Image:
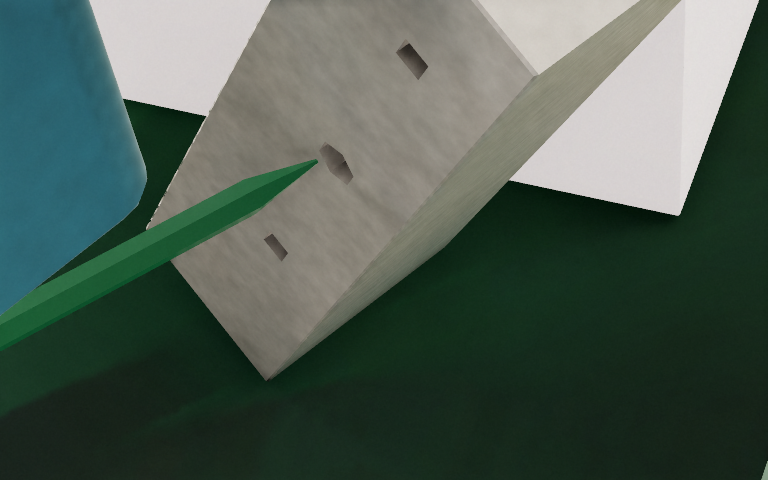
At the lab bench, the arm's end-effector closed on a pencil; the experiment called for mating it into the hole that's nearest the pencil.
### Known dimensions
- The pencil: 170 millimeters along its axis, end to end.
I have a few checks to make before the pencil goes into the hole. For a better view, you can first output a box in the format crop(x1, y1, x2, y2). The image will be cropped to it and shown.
crop(170, 110, 390, 330)
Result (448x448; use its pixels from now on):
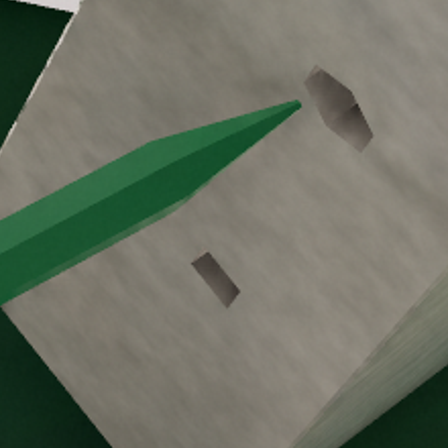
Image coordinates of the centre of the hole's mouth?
x=338, y=108
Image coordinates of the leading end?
x=298, y=104
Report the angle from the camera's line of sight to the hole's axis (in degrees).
66°
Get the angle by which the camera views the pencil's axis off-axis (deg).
57°
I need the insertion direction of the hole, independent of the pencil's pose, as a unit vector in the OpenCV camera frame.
[0.73, -0.55, 0.40]
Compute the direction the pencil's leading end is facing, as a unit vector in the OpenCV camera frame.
[0.73, -0.42, 0.55]
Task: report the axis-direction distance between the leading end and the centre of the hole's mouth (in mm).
2.1 mm
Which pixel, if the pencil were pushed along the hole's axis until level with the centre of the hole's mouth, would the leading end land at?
x=315, y=92
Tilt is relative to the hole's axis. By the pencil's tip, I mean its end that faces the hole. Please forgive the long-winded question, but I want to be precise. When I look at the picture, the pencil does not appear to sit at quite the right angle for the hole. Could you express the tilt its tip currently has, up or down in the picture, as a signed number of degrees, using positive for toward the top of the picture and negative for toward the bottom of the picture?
-6°
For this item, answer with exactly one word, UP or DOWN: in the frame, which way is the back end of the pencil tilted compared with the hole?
UP
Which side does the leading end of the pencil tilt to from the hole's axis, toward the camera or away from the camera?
Away
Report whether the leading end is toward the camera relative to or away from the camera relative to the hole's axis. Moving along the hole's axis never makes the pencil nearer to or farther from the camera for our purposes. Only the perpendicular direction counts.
Away
